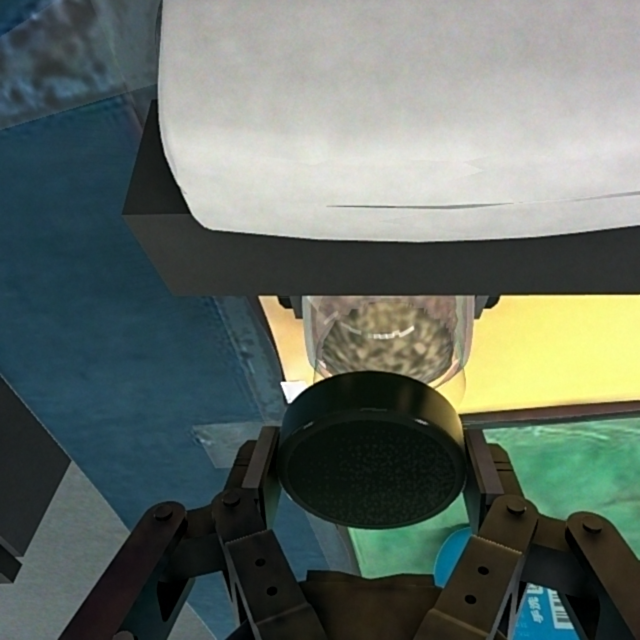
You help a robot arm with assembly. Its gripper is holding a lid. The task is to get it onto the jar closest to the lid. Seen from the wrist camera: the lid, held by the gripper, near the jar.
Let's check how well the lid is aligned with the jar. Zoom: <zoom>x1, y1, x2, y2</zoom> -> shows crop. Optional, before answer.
<zoom>260, 300, 500, 540</zoom>
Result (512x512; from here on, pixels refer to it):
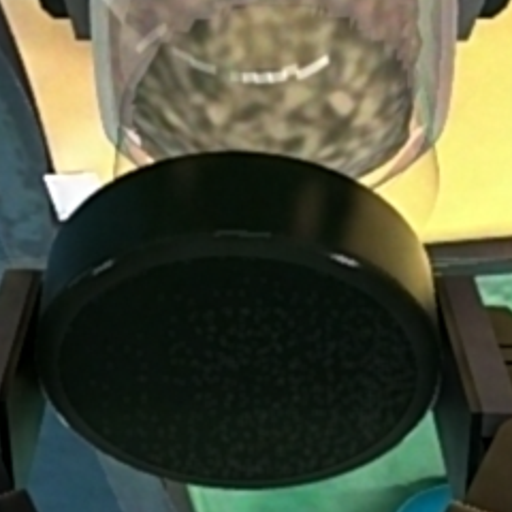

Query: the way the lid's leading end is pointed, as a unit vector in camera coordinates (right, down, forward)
[0.08, -0.60, 0.80]

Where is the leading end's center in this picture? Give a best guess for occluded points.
(235,289)

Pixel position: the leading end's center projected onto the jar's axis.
(276,288)

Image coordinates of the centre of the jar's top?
(272,147)

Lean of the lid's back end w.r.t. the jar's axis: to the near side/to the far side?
Near side

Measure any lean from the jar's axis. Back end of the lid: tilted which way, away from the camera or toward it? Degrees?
Toward the camera, 2.9°

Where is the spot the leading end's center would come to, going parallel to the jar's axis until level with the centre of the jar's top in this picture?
(236,149)

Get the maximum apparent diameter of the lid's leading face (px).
385 px

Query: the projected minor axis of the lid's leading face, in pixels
257 px

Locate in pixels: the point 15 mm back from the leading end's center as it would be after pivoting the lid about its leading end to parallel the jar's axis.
(235,364)

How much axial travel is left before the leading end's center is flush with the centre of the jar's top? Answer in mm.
34 mm
